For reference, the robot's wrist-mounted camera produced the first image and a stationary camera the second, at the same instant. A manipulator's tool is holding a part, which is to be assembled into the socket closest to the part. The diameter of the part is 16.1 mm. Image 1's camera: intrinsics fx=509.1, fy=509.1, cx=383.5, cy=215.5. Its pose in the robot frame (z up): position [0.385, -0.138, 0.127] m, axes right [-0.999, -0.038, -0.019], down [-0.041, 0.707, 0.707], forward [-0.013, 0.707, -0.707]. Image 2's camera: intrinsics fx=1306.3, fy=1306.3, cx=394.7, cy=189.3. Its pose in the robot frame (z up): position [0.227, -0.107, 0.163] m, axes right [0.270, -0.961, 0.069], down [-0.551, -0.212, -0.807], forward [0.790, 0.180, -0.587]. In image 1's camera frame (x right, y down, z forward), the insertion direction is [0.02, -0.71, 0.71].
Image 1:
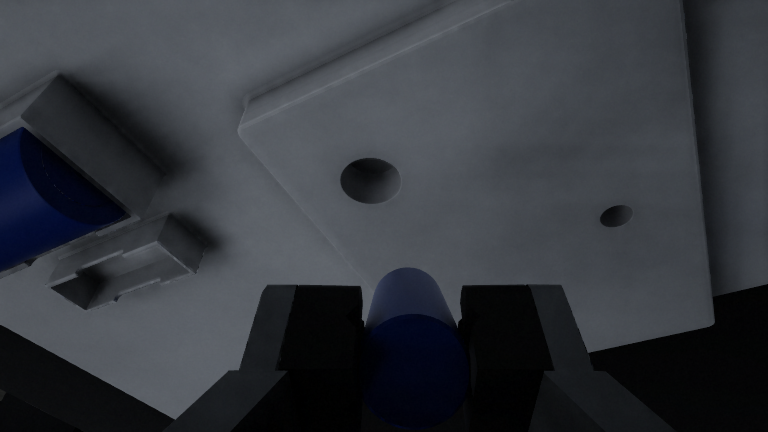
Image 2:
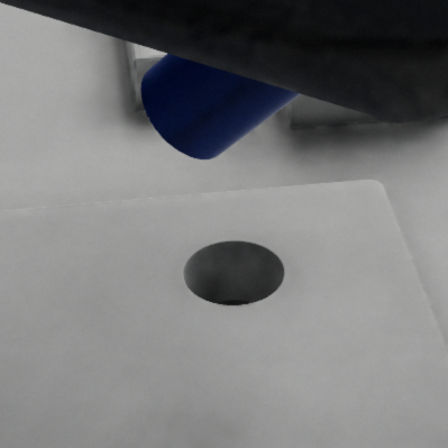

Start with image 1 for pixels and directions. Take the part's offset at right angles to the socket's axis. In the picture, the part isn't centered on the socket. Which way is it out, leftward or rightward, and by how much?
Rightward, 10 mm

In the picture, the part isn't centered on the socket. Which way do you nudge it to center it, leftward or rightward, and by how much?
Leftward, 10 mm

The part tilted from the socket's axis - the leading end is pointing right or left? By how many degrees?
1° right

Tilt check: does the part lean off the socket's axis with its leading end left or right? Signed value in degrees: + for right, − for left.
+1

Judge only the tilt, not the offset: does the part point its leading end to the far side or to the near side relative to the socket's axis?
Far side

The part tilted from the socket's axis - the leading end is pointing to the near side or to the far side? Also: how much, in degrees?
43° to the far side

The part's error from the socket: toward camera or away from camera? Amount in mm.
Away from camera, 4 mm.

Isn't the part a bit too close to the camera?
No
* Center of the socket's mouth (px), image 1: [370, 182]
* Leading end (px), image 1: [407, 301]
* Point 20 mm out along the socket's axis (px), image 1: [367, 234]
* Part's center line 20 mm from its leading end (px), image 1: [409, 322]
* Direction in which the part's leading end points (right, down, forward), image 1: [0.03, -0.03, 1.00]
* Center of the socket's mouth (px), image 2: [233, 271]
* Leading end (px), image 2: [183, 113]
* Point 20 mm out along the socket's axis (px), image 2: [233, 175]
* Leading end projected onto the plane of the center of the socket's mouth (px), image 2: [189, 303]
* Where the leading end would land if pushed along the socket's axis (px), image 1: [405, 194]
